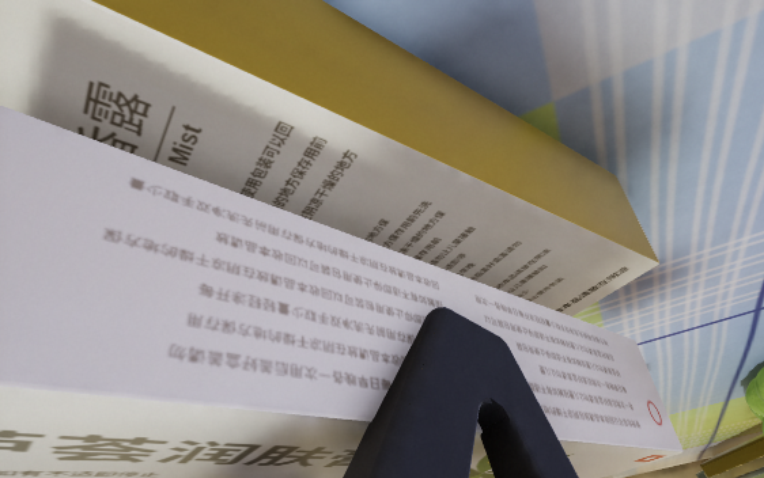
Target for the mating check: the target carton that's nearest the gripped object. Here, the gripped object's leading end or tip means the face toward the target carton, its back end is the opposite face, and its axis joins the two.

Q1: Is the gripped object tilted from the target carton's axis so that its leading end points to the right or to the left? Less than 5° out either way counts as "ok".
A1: ok
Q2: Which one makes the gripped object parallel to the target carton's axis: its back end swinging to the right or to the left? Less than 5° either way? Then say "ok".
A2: ok
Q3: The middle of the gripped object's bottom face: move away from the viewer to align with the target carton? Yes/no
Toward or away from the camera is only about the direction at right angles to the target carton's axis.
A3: yes
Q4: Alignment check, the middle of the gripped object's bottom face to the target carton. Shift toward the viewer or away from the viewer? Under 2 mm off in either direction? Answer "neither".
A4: away
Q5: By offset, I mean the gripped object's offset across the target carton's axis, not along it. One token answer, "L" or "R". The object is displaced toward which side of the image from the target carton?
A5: R
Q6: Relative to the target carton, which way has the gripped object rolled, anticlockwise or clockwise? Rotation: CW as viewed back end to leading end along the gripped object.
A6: clockwise
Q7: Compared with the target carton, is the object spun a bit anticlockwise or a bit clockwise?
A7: clockwise
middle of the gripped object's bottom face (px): [384, 318]
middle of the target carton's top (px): [357, 257]
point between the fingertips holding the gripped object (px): [402, 374]
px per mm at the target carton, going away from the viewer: 2.8
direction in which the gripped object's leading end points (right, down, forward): [-0.16, -0.82, 0.56]
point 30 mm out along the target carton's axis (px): [368, 393]
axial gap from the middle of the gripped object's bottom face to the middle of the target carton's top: 17.3 mm
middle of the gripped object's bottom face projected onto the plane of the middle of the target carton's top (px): [376, 245]
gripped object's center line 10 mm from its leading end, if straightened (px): [389, 368]
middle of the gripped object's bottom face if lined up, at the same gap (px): [363, 329]
